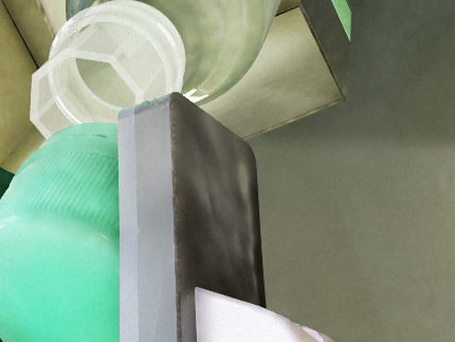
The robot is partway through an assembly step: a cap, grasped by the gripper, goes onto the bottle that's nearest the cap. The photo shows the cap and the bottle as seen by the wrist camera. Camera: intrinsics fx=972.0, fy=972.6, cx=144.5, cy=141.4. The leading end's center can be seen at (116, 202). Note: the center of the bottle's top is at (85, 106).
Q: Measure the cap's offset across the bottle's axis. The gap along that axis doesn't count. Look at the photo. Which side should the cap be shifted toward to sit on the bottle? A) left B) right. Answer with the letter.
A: A
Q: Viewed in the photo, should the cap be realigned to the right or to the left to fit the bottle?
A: Left
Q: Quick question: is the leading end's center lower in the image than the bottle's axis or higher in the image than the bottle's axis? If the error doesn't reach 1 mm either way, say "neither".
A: neither
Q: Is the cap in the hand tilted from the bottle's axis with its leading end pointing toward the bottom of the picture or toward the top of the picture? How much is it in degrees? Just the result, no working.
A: 11 deg up
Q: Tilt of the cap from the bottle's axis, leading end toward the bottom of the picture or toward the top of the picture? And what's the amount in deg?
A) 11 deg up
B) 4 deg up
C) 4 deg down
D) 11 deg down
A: A
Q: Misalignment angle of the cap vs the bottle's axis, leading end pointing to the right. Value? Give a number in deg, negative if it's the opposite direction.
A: +4
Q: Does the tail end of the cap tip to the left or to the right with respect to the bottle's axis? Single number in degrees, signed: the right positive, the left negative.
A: -4
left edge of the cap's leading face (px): (29, 189)
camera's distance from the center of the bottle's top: 16.5 cm
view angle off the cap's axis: 41 deg
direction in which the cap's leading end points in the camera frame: [0.29, -0.53, 0.80]
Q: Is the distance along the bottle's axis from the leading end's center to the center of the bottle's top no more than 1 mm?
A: no
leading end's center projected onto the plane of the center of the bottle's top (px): (168, 113)
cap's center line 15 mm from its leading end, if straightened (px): (85, 254)
